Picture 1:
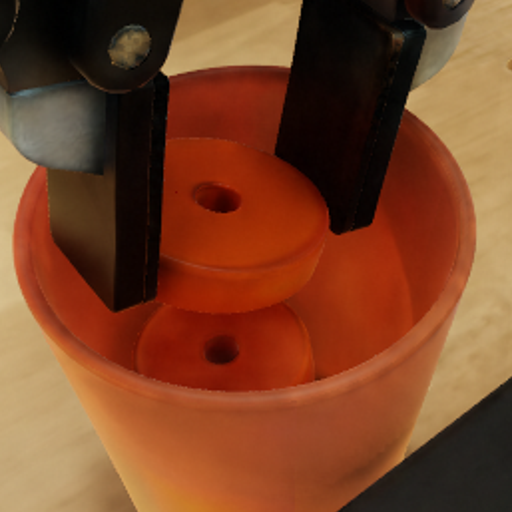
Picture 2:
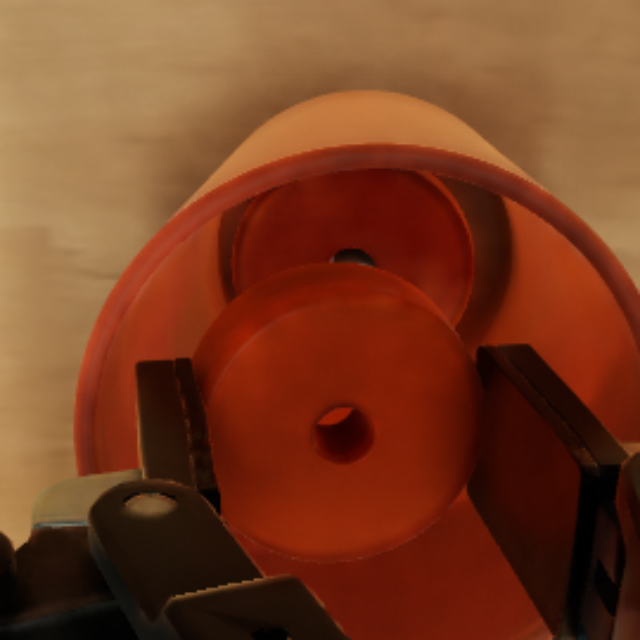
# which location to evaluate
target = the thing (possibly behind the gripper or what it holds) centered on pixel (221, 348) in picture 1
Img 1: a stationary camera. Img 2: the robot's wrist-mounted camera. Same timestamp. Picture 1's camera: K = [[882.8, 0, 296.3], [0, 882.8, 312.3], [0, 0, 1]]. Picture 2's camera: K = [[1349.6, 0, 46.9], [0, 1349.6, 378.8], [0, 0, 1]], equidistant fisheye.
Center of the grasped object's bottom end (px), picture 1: [208, 242]
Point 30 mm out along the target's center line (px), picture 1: [212, 248]
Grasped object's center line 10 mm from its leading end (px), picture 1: [214, 194]
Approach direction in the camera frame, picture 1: [-0.01, 0.63, 0.78]
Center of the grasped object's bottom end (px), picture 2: [327, 399]
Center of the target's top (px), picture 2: [353, 271]
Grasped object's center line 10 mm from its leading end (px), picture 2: [342, 431]
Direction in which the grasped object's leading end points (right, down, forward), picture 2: [0.00, -0.38, 0.93]
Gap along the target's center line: 37.0 mm
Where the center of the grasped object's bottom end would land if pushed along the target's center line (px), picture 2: [332, 297]
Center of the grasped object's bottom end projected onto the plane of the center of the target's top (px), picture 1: [220, 369]
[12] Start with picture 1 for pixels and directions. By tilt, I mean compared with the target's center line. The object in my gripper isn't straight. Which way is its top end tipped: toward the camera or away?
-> Away from the camera.
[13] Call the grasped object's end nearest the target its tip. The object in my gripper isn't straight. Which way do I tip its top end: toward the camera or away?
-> Toward the camera.
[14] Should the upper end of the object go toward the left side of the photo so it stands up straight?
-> Yes
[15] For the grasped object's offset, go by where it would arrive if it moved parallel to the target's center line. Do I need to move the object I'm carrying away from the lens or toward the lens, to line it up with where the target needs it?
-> I need to move it away from the lens.
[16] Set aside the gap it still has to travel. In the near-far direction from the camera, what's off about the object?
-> It's too near the camera.
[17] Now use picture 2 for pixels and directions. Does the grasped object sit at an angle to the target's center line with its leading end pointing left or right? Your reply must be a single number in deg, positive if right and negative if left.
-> -12
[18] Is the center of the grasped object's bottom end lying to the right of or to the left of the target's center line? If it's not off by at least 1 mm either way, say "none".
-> Left
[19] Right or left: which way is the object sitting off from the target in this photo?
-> left
